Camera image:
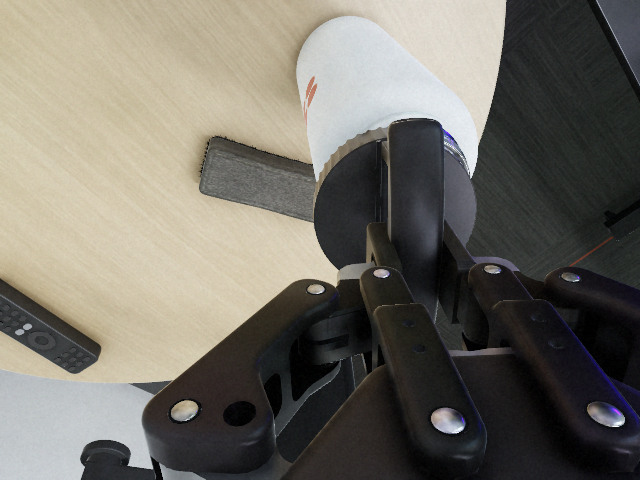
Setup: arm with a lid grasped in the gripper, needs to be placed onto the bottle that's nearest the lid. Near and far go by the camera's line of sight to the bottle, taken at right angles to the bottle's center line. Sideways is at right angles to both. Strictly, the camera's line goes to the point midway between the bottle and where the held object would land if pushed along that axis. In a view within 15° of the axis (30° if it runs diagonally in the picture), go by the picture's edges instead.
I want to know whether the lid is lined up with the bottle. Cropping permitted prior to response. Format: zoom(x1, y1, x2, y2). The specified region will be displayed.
zoom(220, 20, 520, 320)
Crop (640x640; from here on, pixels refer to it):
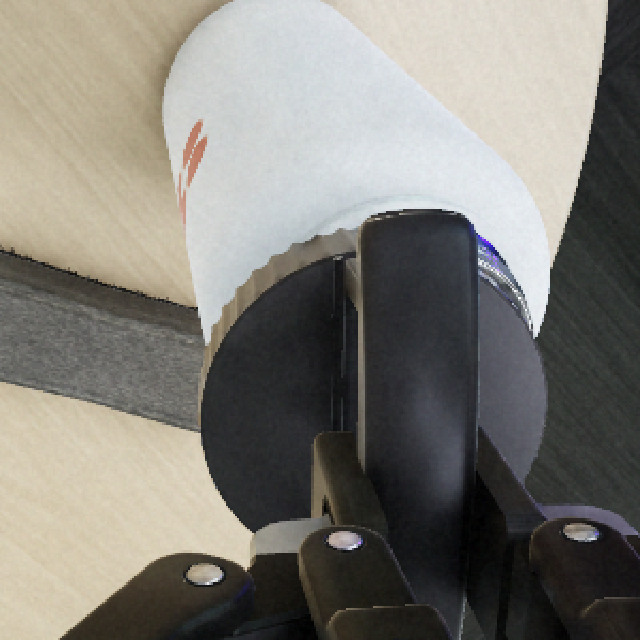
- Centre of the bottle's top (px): (412, 368)
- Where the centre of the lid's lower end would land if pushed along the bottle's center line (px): (345, 357)
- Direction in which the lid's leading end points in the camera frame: [-0.01, -0.42, 0.91]
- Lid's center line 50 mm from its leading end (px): (401, 488)
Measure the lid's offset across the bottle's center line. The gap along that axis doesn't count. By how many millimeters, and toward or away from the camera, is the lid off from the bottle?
11 mm toward the camera.
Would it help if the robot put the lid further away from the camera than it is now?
Yes
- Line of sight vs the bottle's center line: 33°
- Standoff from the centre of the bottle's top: 13 mm
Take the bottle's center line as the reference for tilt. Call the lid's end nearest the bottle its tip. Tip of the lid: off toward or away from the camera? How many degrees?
Away, 10°
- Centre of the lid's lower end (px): (358, 385)
